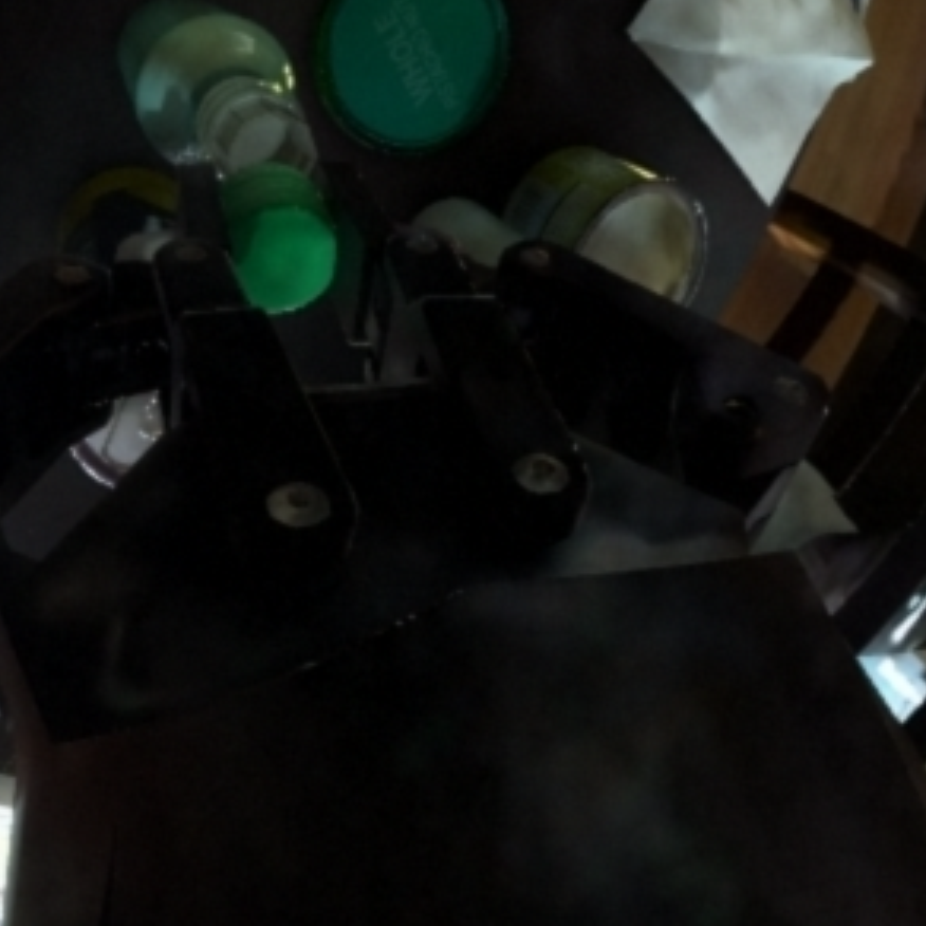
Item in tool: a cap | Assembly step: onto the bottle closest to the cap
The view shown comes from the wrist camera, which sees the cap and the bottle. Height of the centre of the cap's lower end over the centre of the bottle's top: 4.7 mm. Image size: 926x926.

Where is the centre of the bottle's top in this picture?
[272, 156]
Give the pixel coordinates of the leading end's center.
[265, 215]
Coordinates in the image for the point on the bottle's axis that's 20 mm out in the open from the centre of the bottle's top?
[297, 184]
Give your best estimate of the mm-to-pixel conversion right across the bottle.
4.5
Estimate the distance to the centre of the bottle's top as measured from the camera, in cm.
17.6 cm
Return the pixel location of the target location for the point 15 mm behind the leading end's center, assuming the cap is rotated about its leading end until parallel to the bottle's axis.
[282, 241]
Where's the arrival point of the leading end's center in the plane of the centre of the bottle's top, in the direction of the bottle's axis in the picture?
[260, 208]
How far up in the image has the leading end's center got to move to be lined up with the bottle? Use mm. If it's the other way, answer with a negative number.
12
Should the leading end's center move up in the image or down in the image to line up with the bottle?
up
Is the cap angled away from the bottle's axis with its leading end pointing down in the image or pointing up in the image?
up
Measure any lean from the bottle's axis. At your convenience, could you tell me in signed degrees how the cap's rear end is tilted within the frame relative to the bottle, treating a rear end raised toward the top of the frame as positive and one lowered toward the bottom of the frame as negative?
-7°
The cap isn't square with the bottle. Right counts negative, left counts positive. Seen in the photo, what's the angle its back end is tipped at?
5°
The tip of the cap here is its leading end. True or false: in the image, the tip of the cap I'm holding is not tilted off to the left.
True
